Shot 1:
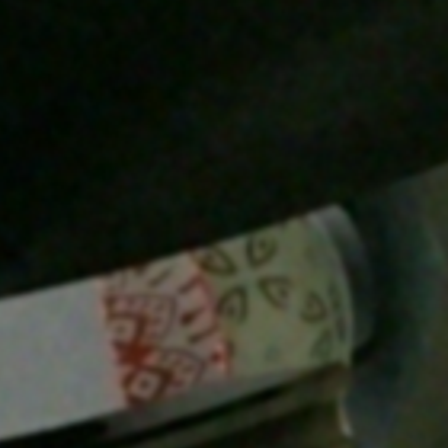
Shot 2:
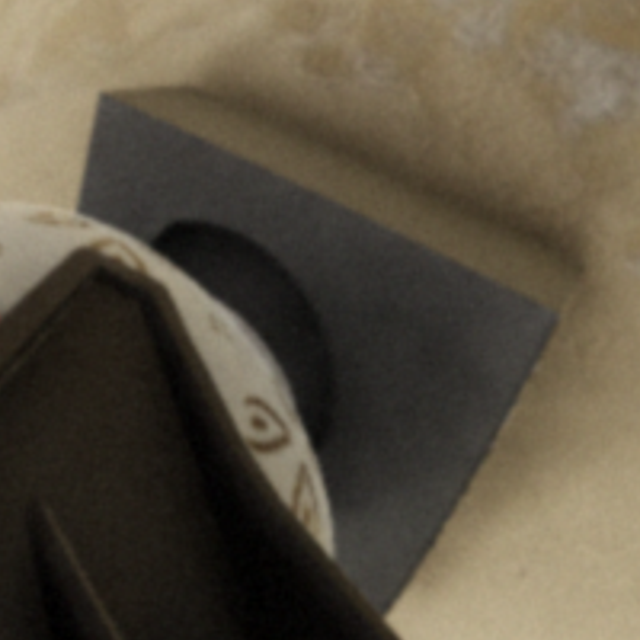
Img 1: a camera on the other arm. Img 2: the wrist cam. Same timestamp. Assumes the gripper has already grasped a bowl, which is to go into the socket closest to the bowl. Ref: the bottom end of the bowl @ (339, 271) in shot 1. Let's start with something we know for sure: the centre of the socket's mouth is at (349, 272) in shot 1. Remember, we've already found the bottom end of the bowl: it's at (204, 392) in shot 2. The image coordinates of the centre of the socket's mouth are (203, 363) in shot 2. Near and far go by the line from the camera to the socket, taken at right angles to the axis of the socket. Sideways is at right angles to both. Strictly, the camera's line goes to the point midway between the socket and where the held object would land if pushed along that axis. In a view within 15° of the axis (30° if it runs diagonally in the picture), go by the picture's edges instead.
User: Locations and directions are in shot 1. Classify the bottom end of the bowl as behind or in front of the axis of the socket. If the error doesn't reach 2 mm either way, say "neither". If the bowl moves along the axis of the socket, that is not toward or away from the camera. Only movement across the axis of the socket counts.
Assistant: In front
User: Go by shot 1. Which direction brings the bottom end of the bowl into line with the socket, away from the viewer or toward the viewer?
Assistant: Away
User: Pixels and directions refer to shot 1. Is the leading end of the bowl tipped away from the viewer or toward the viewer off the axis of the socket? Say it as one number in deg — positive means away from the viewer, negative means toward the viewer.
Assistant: 4.7
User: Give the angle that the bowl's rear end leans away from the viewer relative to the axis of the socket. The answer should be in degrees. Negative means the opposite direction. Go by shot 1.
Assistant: -4.7
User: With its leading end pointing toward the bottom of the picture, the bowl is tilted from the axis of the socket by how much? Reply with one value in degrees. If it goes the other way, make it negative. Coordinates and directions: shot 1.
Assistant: -9.9
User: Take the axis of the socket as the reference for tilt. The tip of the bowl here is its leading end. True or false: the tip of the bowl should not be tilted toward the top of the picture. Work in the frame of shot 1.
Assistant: True
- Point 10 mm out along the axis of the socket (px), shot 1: (318, 280)
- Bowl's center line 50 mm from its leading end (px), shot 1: (185, 336)
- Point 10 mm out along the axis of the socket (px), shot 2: (173, 380)
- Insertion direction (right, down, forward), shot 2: [0.63, -0.19, 0.75]
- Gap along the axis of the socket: 4.7 mm
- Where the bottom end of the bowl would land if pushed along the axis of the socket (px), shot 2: (217, 384)
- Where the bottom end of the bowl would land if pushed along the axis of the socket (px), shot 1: (354, 267)
